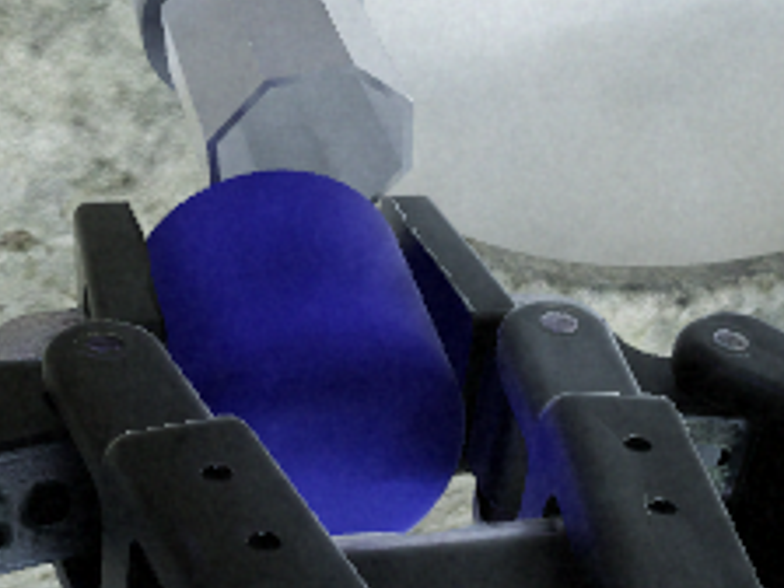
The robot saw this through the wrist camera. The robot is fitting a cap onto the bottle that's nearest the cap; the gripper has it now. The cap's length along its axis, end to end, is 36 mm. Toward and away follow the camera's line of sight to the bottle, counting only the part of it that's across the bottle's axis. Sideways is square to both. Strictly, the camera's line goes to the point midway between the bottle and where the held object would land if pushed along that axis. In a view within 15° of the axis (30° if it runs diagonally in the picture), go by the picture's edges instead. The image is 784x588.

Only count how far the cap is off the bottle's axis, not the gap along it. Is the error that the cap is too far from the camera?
Yes
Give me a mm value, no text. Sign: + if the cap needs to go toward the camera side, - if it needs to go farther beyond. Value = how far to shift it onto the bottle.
5
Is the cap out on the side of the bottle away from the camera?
Yes
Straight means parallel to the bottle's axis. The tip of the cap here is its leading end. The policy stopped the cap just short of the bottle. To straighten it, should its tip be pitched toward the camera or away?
Its tip should be pitched toward the camera.
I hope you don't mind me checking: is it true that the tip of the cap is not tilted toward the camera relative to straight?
Yes
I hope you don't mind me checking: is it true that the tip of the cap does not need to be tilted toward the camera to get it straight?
No
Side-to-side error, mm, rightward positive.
-12 mm
